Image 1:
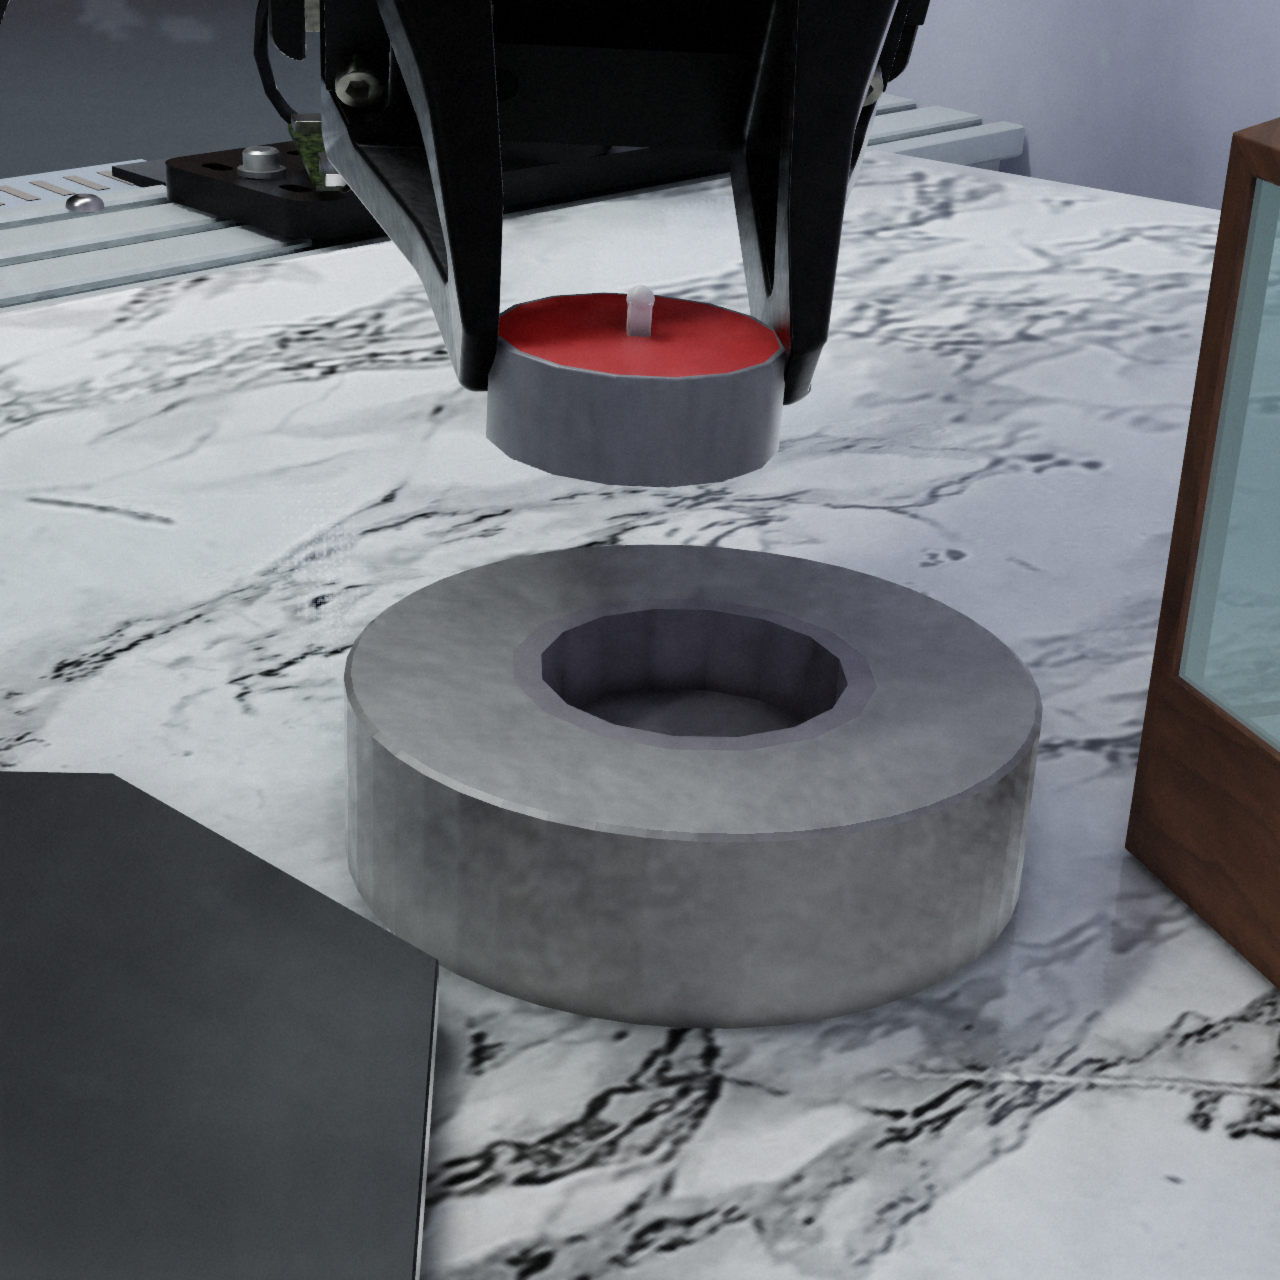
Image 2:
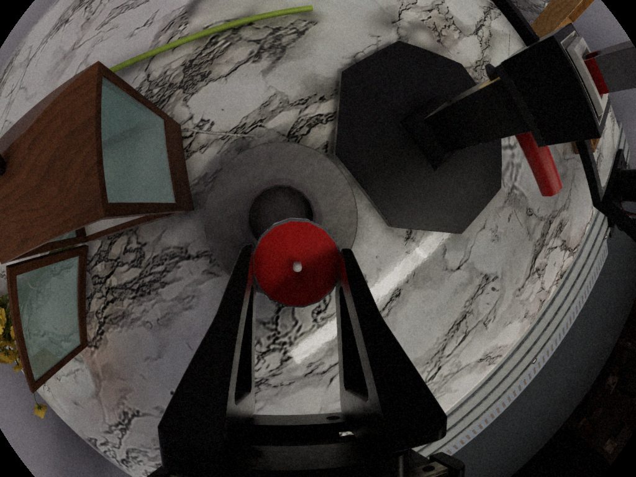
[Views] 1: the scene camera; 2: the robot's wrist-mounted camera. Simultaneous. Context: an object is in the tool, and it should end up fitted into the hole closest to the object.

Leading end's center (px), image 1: (631, 436)
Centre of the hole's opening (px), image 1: (693, 669)
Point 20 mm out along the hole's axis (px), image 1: (702, 524)
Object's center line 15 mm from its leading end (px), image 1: (638, 325)
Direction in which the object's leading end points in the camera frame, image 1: [-0.07, 0.91, 0.41]
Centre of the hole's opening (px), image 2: (280, 219)
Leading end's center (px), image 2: (295, 258)
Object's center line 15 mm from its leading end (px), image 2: (297, 265)
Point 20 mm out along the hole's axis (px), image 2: (280, 222)
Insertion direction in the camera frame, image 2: [-0.14, -0.13, 0.98]
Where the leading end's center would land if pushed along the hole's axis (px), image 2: (293, 249)
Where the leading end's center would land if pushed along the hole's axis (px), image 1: (623, 617)
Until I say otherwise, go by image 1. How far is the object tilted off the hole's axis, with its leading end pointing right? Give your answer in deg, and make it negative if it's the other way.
-1
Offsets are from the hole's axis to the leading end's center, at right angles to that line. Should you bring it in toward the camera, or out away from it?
In toward the camera
